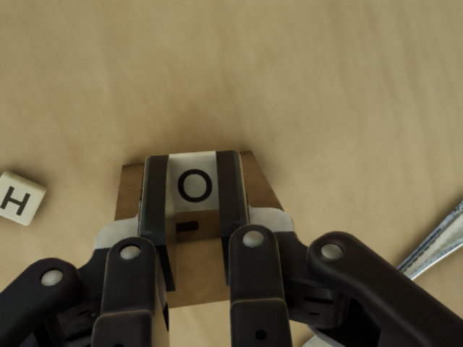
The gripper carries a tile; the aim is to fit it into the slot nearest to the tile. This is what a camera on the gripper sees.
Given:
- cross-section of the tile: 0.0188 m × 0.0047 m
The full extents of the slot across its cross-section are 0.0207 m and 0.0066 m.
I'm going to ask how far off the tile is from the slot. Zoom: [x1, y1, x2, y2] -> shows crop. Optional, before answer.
[110, 90, 340, 320]
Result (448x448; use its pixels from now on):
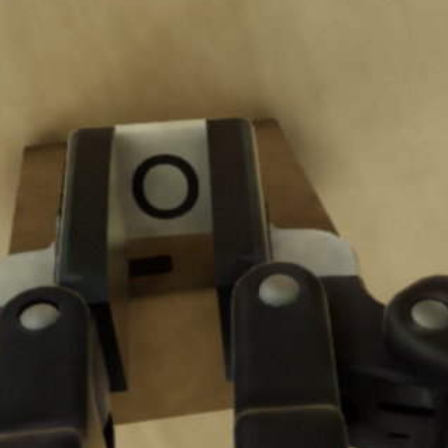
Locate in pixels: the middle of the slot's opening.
(111, 270)
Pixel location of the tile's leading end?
(170, 231)
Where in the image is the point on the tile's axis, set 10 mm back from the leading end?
(164, 176)
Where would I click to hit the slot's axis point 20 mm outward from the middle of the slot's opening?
(96, 160)
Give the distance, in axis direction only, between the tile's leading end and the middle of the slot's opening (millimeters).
5.3
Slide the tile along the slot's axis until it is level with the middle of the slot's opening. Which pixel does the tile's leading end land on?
(173, 259)
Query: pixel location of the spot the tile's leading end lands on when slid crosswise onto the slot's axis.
(107, 242)
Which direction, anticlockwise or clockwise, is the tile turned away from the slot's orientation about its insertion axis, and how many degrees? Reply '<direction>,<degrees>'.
clockwise,6
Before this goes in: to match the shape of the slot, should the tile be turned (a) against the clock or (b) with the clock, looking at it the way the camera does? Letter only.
a
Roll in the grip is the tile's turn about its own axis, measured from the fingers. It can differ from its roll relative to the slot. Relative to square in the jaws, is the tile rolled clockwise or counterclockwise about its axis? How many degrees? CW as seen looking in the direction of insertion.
1 deg clockwise
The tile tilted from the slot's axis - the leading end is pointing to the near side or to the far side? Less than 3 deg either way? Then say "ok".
ok
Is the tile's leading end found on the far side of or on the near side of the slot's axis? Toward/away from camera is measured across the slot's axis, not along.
Far side
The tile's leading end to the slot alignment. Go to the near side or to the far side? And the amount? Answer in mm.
1.4 mm to the near side
